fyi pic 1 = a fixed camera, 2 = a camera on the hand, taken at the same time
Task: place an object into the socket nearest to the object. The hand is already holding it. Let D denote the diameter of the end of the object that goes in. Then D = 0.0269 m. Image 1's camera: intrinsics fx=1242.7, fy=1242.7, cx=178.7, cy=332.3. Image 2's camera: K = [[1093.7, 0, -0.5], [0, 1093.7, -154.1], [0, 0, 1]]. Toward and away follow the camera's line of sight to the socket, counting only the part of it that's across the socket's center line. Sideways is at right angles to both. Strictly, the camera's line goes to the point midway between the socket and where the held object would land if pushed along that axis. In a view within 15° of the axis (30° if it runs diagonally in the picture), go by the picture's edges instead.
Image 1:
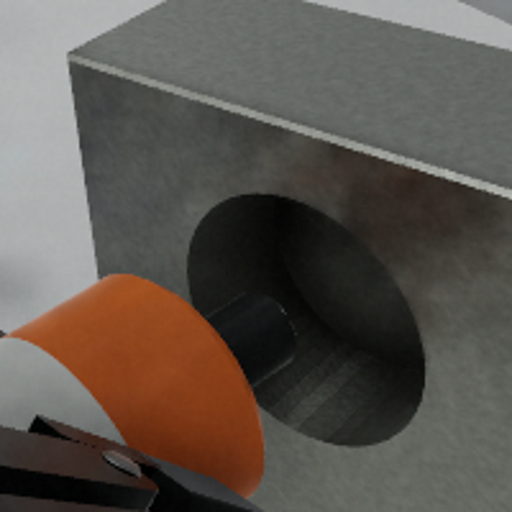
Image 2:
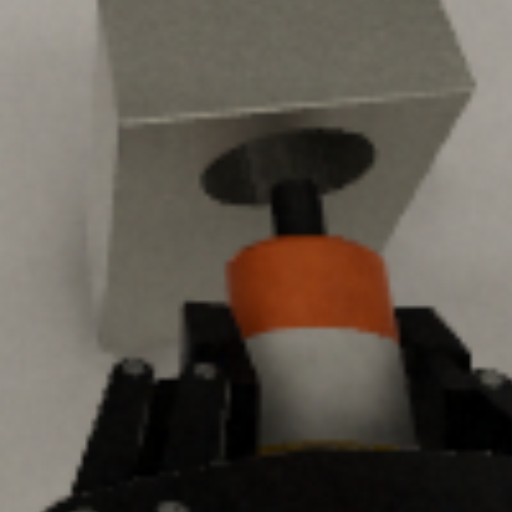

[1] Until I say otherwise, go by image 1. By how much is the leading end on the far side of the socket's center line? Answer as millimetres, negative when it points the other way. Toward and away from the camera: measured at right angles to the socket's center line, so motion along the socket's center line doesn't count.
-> -1.8
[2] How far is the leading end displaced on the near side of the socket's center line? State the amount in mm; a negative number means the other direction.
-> 1.8
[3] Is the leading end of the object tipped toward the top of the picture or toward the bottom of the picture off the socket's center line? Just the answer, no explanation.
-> down
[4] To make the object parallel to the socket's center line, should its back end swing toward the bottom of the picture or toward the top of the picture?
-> down
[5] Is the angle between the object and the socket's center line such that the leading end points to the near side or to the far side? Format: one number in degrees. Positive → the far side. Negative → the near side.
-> -6.0
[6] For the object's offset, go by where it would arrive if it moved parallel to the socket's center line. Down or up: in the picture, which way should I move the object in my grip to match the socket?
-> down
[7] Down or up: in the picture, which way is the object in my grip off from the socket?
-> up
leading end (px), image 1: [269, 325]
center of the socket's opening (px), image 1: [298, 325]
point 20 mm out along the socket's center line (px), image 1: [184, 422]
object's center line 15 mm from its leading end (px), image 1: [167, 393]
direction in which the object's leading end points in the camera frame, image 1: [0.74, -0.47, 0.49]
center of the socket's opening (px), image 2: [288, 170]
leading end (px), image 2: [294, 187]
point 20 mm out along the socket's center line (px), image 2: [317, 278]
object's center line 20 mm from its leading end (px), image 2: [308, 302]
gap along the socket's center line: 4.6 mm
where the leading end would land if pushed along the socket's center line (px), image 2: [287, 163]
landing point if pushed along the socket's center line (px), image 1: [294, 304]
